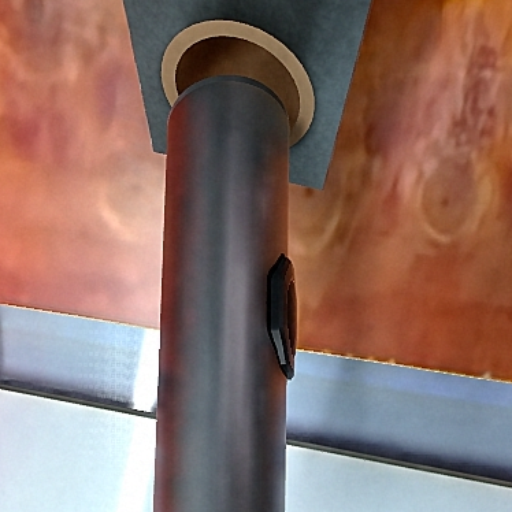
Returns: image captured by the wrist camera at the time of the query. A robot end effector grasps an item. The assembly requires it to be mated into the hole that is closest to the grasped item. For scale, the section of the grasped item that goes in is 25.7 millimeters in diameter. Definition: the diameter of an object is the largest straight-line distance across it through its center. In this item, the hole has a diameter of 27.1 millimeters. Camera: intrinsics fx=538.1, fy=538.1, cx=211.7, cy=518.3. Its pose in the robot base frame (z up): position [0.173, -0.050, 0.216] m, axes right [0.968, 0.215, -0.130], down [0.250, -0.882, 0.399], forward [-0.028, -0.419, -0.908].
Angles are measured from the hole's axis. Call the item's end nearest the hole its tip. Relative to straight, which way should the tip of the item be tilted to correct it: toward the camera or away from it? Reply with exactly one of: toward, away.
toward

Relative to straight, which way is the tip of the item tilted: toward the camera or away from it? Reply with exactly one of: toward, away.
away

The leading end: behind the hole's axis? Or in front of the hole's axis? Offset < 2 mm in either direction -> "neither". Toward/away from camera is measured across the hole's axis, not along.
neither

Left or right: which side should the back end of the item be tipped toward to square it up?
Left

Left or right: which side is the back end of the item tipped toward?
Right

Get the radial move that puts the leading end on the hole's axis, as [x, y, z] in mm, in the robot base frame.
[0.1, 0.1, 0.3]

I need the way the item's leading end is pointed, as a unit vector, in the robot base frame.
[-0.23, 0.84, -0.50]
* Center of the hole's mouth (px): (237, 97)
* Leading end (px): (228, 129)
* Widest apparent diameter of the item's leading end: 122 px
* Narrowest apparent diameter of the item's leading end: 101 px
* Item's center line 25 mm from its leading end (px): (225, 240)
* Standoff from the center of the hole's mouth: 7.1 mm
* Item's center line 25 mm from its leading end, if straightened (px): (198, 241)
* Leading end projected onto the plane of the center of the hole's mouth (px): (236, 98)
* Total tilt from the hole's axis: 13.8 degrees
